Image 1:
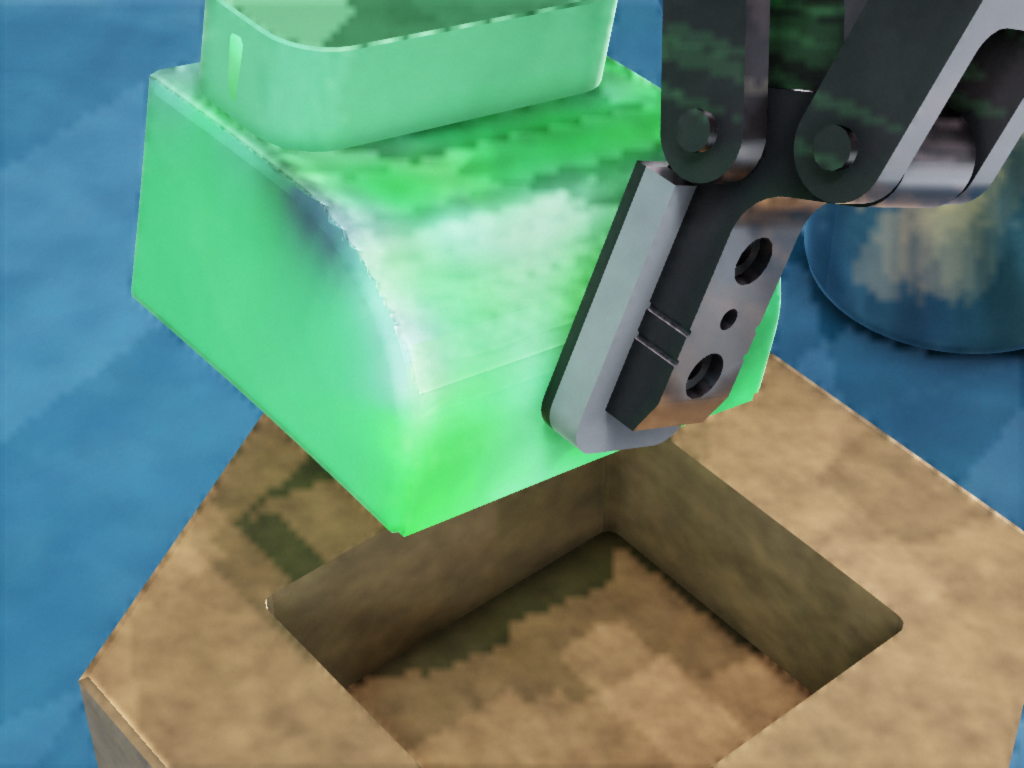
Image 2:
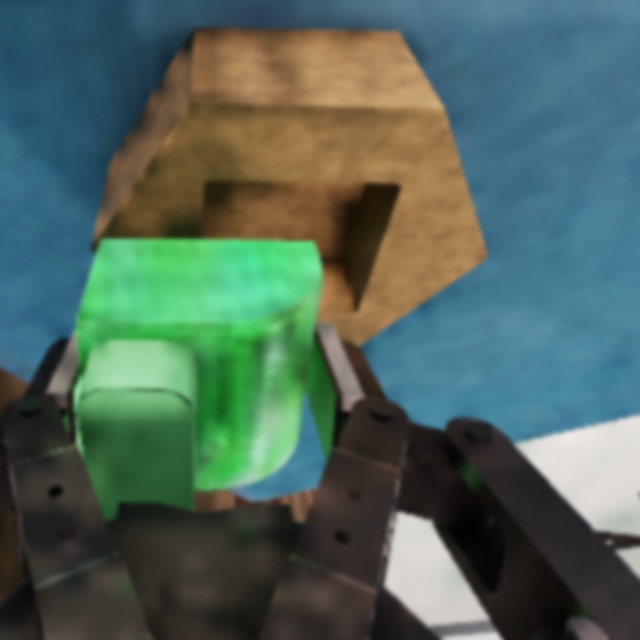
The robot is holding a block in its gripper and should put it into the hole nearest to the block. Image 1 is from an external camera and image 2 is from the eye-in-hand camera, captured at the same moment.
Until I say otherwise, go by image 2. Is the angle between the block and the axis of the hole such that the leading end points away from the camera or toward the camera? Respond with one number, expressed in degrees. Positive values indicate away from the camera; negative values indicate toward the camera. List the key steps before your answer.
If it were straight, the block would be seen about 56° from end-on
It's seen about 43° from end-on
Its back end leans 56 - 43 = 13° toward the camera, so its leading end points away from the camera
Answer: 13
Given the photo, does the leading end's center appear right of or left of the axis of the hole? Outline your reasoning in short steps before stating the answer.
Leading end at [205, 325], hole at [289, 254]
Gap along the axis ≈ 30.4 mm
Pushed straight in, it lands at [205, 253]
Its miss has a component of 83.2 px left
Scale that way ≈ 2.8 px/mm
Offset = 83.2 / 2.8 = 29.7 mm
Answer: left
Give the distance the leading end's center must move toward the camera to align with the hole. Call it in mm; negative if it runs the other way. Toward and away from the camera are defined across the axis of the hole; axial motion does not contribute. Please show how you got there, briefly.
Image 2: leading end at [205, 325], hole at [289, 254]
Image 1: leading end at [447, 347], hole at [583, 613]
Let g be the gap along the axis, d the offset away from image 2's camera, and s the offset to the right in image 2
s ≈ -29.7 mm
In image 2 it looks 18.6 mm out along the axis: 0.75 g + 0.66 d + 0.07 s = 18.6
In image 1 it looks 36.6 mm out along the axis: 0.67 g - 0.57 d - 0.49 s = 36.6
Solving: g = 30.3 mm, d = -3.1 mm
Answer: -3.1
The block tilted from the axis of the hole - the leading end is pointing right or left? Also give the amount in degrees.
left, 1°
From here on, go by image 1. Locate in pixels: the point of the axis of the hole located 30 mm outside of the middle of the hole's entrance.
[587, 461]
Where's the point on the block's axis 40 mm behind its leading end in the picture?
[490, 92]
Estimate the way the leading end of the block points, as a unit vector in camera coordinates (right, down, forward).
[-0.16, 0.82, 0.55]
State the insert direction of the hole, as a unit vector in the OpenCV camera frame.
[0.00, 0.75, 0.66]
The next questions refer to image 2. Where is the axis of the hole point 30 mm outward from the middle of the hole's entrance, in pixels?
[299, 326]
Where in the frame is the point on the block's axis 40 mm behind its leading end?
[204, 438]
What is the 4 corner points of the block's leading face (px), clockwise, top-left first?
[99, 234], [316, 239], [292, 400], [114, 396]
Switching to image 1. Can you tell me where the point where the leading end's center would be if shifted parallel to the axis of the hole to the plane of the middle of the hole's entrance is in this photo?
[452, 500]
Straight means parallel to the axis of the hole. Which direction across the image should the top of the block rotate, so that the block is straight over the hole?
Left
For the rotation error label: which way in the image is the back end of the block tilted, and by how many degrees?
Right, 9°
